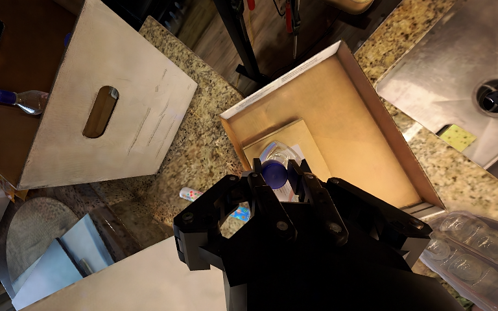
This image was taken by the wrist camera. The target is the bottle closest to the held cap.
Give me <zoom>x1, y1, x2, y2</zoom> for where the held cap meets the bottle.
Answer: <zoom>210, 130, 310, 230</zoom>
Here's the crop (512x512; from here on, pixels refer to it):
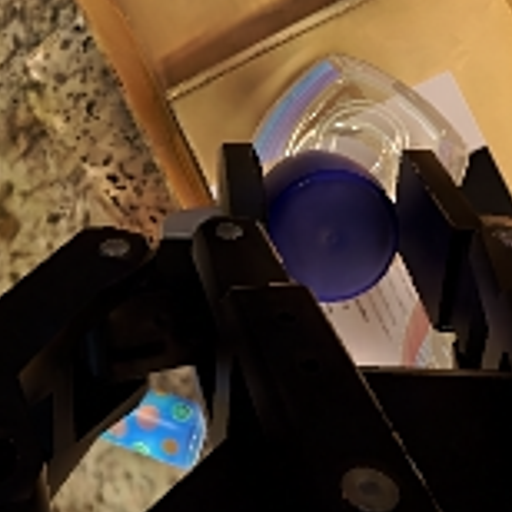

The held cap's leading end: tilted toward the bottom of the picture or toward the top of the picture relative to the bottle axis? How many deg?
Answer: 8 degrees up

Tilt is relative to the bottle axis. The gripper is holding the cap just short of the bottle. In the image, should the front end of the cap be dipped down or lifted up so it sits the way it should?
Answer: down

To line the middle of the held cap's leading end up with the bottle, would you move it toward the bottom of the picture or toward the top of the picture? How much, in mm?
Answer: 5 mm up

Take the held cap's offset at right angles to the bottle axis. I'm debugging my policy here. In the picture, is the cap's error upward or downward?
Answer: Downward

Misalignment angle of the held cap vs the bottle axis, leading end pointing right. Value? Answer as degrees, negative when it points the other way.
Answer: -14

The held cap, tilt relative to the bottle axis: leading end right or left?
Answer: left
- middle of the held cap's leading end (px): [314, 211]
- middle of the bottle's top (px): [341, 181]
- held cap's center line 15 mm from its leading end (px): [326, 229]
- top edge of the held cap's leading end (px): [316, 148]
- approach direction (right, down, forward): [0.23, -0.02, 0.97]
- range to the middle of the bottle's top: 20.4 cm
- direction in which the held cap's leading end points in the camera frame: [-0.02, -0.16, 0.99]
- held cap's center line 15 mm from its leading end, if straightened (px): [309, 220]
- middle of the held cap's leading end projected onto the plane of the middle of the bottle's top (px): [321, 202]
